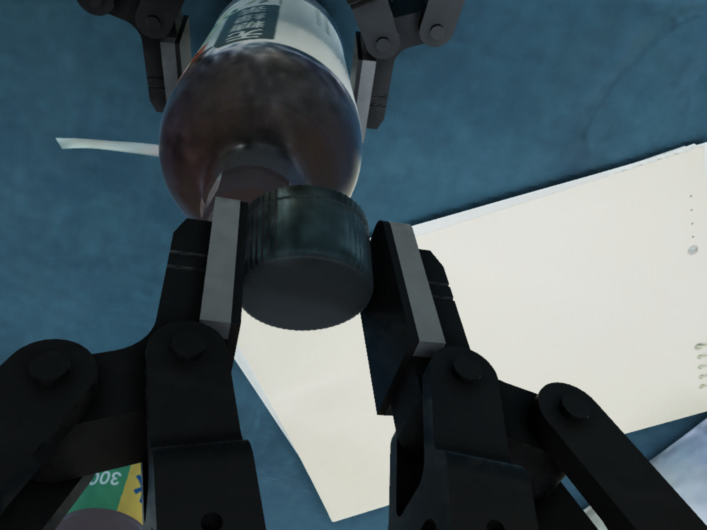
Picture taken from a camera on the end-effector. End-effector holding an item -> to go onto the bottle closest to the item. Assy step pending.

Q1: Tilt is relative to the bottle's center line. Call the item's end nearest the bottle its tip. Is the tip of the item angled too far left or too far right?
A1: Too far left
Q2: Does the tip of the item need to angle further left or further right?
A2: Further right
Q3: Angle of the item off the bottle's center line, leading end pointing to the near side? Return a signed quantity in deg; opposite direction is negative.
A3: 21
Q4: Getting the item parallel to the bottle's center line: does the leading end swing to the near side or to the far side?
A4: far side
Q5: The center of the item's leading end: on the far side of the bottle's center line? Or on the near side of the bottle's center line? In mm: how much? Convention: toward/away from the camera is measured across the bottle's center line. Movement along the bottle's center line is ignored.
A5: near side, 8.4 mm
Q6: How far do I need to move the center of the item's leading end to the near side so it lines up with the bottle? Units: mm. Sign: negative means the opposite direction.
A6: -8.4
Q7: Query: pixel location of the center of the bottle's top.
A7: (249, 224)
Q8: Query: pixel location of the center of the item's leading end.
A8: (303, 229)
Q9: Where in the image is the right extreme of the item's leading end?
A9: (367, 233)
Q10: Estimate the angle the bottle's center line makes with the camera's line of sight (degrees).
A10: 28 degrees
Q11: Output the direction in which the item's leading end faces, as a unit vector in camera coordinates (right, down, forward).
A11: [-0.06, -0.79, 0.61]
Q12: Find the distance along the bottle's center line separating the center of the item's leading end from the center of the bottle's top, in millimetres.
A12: 15.6 mm
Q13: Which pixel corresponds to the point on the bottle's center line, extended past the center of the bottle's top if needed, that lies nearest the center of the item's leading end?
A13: (244, 255)
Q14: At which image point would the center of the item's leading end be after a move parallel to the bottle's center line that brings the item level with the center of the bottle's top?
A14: (304, 200)
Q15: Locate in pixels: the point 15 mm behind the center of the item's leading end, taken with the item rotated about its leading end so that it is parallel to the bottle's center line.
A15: (303, 263)
